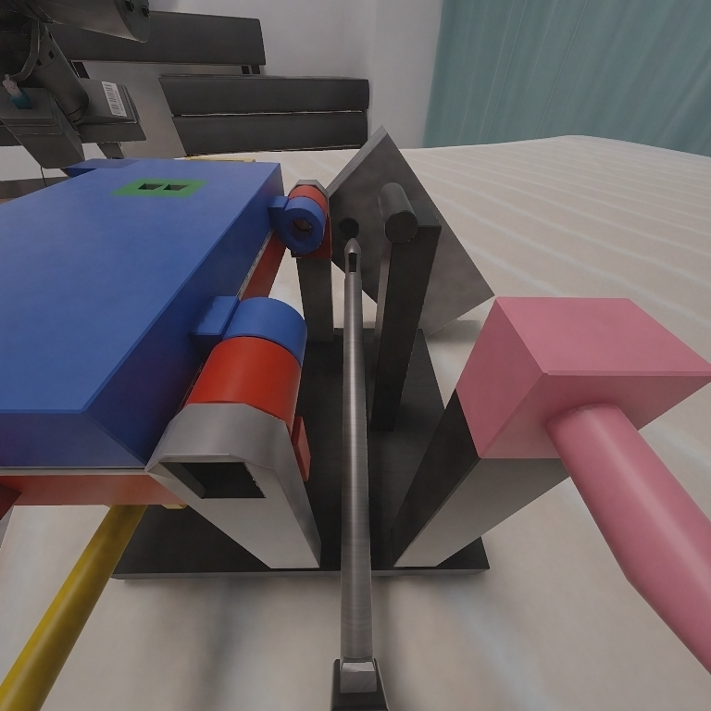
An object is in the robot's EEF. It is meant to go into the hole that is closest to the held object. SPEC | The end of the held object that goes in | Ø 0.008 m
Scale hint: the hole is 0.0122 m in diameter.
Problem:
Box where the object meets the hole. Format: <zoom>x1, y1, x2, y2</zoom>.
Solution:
<zoom>300, 200, 400, 300</zoom>
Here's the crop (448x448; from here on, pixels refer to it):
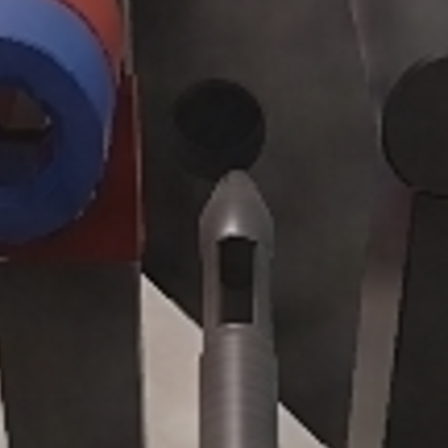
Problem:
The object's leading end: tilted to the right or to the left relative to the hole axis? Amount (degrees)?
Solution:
0 deg
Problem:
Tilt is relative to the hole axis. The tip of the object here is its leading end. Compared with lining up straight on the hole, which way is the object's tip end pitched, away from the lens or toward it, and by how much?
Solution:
Toward the lens, 15°
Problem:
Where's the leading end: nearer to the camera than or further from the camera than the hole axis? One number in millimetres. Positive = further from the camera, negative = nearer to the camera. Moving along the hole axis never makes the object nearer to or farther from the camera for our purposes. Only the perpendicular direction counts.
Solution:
-0.5
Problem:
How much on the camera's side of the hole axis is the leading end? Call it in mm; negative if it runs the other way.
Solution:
+0.5
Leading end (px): (235, 183)
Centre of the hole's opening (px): (216, 131)
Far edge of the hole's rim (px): (216, 181)
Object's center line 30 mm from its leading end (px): (237, 379)
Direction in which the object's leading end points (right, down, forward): [-0.01, -0.87, 0.49]
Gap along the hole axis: 16.4 mm
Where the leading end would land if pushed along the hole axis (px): (235, 127)
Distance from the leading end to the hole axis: 2.4 mm
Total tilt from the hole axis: 15 deg
